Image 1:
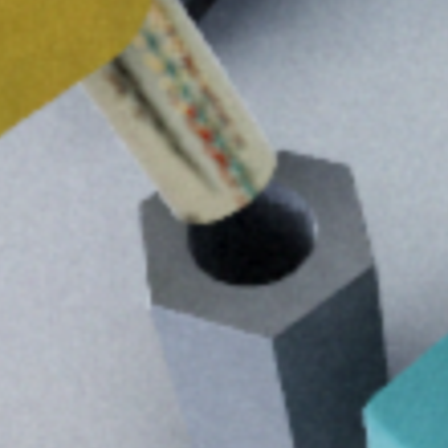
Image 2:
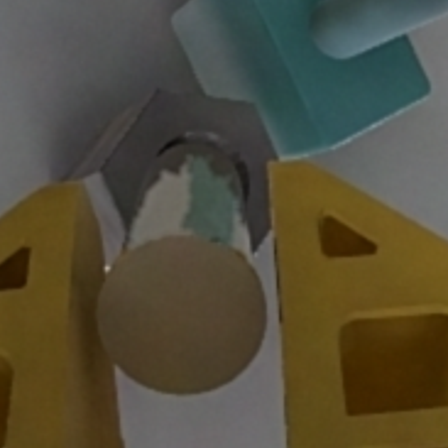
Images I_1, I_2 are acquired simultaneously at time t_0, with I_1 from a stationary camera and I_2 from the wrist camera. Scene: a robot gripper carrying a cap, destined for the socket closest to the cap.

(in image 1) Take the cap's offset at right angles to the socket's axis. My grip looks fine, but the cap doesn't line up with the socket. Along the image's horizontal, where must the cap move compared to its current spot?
To the right of it.

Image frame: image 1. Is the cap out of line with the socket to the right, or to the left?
left

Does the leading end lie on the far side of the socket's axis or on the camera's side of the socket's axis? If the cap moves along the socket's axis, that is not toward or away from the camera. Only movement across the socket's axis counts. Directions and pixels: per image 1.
Far side

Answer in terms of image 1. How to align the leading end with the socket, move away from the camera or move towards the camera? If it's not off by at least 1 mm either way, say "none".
Towards
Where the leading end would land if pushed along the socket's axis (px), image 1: (231, 215)
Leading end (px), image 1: (223, 179)

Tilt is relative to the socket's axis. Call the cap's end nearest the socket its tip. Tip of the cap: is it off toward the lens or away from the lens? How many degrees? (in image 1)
Toward the lens, 16°
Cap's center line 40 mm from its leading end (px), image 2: (183, 299)
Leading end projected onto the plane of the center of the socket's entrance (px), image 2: (179, 194)
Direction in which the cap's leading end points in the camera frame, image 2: [-0.05, -0.23, 0.97]

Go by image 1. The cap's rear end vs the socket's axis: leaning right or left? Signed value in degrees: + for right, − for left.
-19

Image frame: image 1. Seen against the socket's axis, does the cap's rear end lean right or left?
Left
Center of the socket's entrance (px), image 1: (251, 232)
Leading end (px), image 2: (191, 191)
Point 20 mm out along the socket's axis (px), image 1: (225, 107)
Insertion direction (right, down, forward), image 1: [0.20, 0.69, 0.69]
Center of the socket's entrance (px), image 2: (200, 183)
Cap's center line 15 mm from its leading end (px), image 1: (150, 74)
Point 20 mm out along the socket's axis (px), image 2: (249, 170)
